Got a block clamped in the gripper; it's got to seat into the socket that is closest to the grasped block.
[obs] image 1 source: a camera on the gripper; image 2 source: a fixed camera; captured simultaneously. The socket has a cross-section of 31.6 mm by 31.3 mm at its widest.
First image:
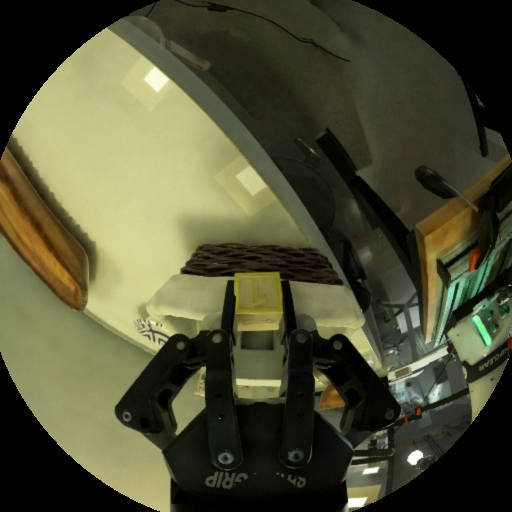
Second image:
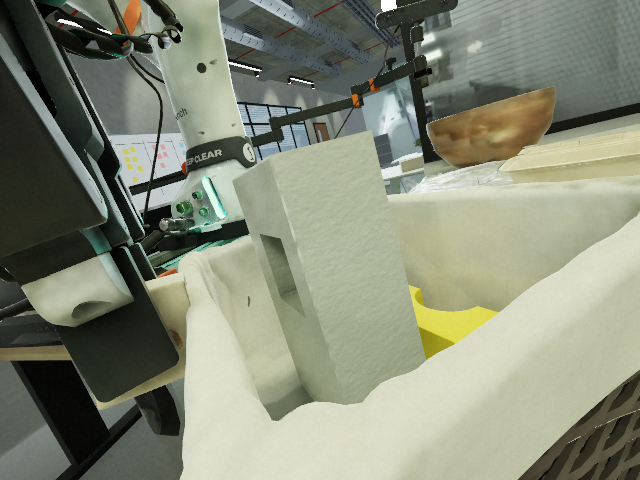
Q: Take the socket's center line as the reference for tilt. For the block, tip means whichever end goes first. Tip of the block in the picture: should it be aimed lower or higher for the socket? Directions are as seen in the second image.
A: higher

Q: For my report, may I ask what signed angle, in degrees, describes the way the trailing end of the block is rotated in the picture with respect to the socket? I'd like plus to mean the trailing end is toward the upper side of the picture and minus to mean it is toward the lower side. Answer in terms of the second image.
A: +5°

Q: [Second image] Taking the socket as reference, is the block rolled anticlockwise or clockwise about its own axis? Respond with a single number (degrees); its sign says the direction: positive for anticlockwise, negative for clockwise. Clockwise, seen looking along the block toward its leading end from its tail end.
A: +4

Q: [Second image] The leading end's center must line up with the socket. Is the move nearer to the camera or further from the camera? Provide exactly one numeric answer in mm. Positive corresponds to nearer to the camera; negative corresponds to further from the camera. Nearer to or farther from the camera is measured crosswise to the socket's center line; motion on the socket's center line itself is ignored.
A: -1.3

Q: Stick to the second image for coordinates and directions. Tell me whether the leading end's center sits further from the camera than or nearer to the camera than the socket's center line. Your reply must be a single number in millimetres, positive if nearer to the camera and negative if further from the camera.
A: +1.3

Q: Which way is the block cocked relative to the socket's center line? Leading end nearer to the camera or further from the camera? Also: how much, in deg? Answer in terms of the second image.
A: 2 deg further

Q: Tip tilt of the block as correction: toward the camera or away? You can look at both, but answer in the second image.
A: As correction, the tip should be tilted 2° toward the camera.

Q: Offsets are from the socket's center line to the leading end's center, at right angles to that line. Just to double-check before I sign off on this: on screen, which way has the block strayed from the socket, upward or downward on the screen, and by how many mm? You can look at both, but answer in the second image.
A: Downward, 2.3 mm

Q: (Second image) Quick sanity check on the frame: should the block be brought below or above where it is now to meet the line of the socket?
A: Above
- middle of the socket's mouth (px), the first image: [258, 333]
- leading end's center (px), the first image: [257, 312]
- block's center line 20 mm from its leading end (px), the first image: [257, 299]
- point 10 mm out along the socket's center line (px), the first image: [258, 328]
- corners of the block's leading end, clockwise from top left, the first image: [237, 295], [275, 294], [278, 330], [237, 331]
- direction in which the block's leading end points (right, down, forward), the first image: [-0.01, 0.67, 0.74]
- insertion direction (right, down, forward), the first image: [-0.02, 0.74, 0.68]
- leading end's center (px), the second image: [194, 314]
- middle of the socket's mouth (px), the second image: [280, 272]
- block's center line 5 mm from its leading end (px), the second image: [179, 319]
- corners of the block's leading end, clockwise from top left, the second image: [183, 271], [202, 340], [208, 368], [183, 279]
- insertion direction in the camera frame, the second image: [0.87, -0.33, 0.37]
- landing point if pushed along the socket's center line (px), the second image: [283, 277]
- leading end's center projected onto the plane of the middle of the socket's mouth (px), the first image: [256, 331]

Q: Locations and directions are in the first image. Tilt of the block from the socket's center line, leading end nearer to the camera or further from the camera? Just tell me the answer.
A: further

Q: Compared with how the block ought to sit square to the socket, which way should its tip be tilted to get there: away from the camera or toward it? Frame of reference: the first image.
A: Toward it
